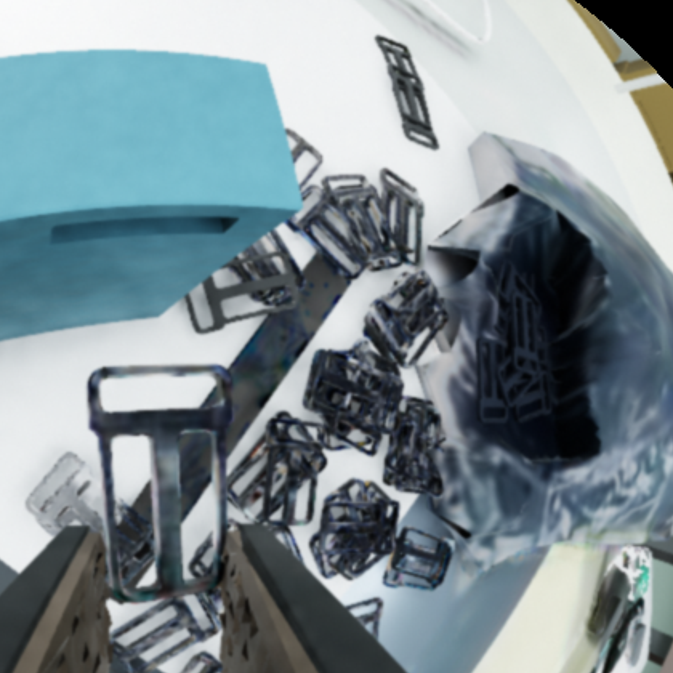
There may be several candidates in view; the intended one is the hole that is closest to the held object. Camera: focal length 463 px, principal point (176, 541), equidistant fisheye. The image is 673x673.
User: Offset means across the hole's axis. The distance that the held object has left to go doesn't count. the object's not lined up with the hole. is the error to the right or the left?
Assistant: to the left

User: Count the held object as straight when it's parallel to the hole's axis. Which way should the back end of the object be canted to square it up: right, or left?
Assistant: It should be canted right.

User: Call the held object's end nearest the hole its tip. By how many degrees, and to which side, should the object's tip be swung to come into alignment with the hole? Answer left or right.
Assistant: 6 degrees, left

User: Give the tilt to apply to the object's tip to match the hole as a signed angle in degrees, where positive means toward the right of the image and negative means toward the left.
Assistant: -6°

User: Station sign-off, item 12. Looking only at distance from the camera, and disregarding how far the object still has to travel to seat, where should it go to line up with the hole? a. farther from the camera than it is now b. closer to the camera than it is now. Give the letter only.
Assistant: b

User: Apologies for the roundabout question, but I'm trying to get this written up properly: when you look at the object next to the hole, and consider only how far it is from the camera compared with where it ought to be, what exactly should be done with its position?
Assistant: Move it closer to the camera

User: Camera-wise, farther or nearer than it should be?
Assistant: Farther
